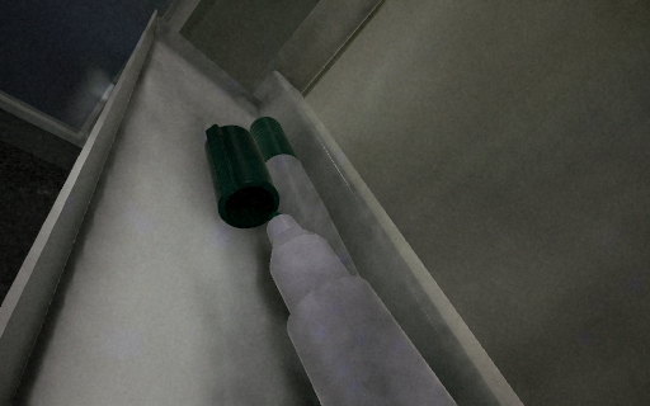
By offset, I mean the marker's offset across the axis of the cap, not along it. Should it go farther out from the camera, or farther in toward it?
Farther out from the camera, 5.9 mm.
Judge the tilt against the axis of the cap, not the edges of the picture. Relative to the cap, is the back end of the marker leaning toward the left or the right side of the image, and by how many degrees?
Toward the right side, 6 degrees
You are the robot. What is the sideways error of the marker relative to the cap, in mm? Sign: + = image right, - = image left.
+5.0 mm
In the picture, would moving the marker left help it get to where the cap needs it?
Yes
